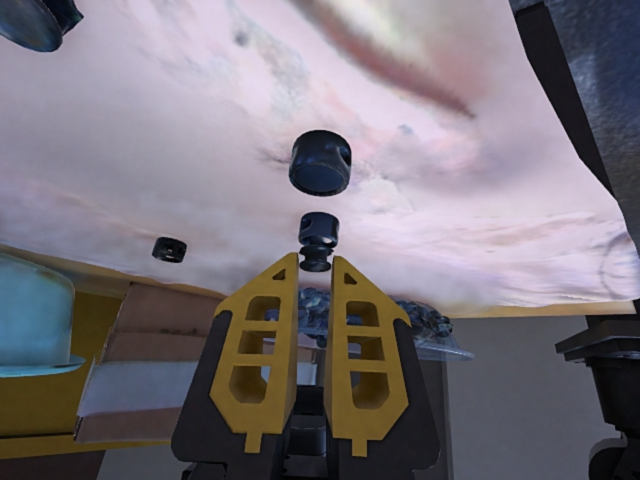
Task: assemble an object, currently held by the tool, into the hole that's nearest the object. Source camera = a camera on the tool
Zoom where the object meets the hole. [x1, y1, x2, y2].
[260, 210, 360, 310]
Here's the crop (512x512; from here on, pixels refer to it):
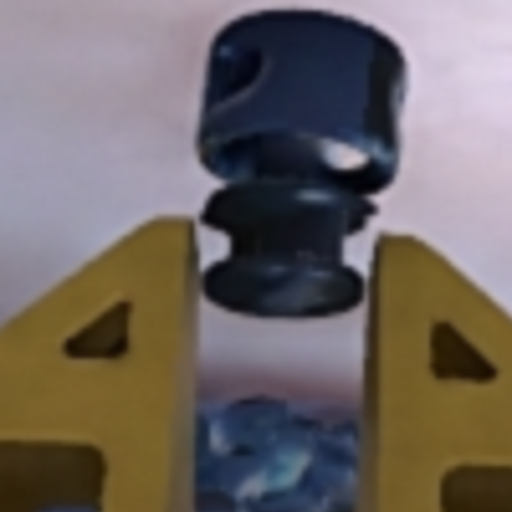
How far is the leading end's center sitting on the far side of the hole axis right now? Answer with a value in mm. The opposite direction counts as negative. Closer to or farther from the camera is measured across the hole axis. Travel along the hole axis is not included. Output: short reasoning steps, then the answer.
Leading end at x=286, y=206, hole at x=295, y=168
Gap along the axis ≈ 2.2 mm
Pushed straight in, it lands at x=289, y=181
Its miss has a component of 14.0 px away from the camera
Scale that way ≈ 4.6 px/mm
Offset = 14.0 / 4.6 = 3.0 mm
Final answer: 3.0
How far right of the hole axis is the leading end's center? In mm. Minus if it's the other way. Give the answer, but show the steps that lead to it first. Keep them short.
Leading end at x=286, y=206, hole at x=295, y=168
Gap along the axis ≈ 2.2 mm
Pushed straight in, it lands at x=289, y=181
Its miss has a component of 4.6 px left
Scale that way ≈ 12.43 px/mm
Offset = 4.6 / 12.43 = 0.4 mm
Final answer: -0.4
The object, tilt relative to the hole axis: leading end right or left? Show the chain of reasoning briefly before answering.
Leading end at x=286, y=206
10 mm back along its center line: x=281, y=326
If it were straight, that would be at x=272, y=325
The difference has a component of 8.7 px right
At about 12.8 px/mm, that's 8.7 / 12.8 = 0.7 mm
Its rear end leans asin(0.7 / 10) = 4° that way, so its leading end points left
Final answer: Left
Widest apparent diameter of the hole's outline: 167 px
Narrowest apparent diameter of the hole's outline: 63 px
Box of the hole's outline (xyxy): [213, 134, 379, 198]
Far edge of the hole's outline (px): x=292, y=197
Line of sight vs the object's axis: 69°
